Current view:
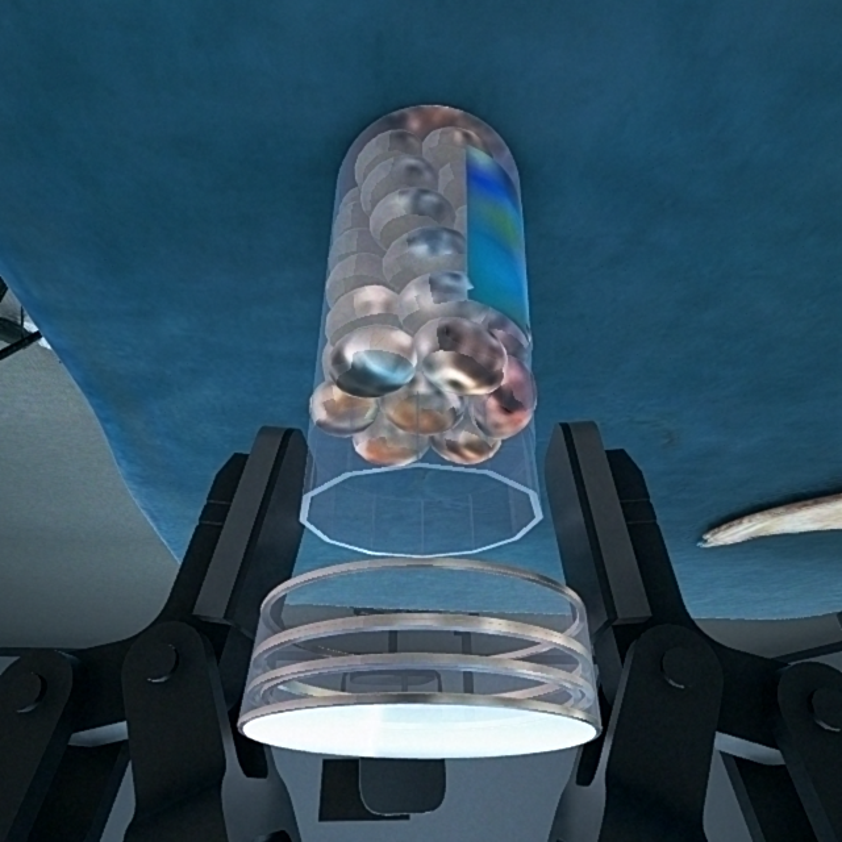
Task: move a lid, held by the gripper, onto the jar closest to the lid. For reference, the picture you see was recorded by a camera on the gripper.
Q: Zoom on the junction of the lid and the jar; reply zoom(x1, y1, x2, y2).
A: zoom(190, 340, 630, 780)
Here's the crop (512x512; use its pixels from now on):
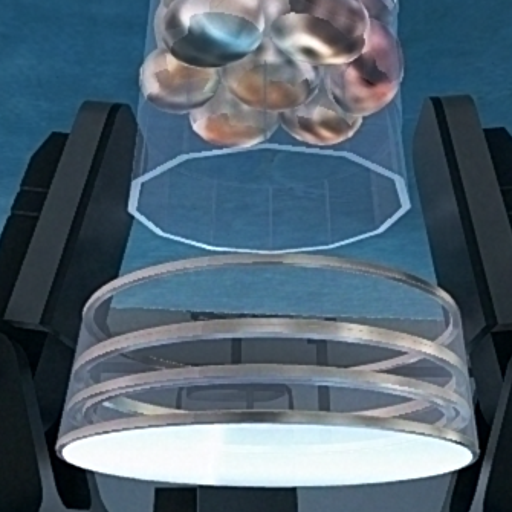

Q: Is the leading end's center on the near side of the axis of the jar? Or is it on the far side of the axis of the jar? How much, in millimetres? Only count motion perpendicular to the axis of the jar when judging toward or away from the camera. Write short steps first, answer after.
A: Leading end at (271, 326), jar at (269, 208)
Gap along the axis ≈ 20.7 mm
Pushed straight on, it lands at (270, 197)
Its miss has a component of 11.0 px to the near side
Scale that way ≈ 2.25 px/mm
Offset = 11.0 / 2.25 = 4.9 mm
Final answer: near side, 4.9 mm

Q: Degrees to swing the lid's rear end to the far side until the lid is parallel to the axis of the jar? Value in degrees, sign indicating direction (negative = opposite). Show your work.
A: If it were straight, the lid would be seen about 78° from end-on
It's seen about 73° from end-on
Its rear end leans 78 - 73 = 5° to the near side, so its leading end points to the far side
Final answer: 5

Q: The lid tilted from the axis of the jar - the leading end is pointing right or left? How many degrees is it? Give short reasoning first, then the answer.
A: Leading end at (271, 326)
10 mm back along its center line: (271, 398)
If it were straight, that would be at (272, 399)
The difference has a component of 0.9 px left
At about 7.09 px/mm, that's 0.9 / 7.09 = 0.1 mm
Its rear end leans asin(0.1 / 10) = 1° that way, so its leading end points right
Final answer: right, 1°

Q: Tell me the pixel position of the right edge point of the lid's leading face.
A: (455, 327)

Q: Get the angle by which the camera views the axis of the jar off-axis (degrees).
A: 68°

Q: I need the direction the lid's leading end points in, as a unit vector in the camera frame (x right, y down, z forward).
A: [0.01, -0.79, 0.61]
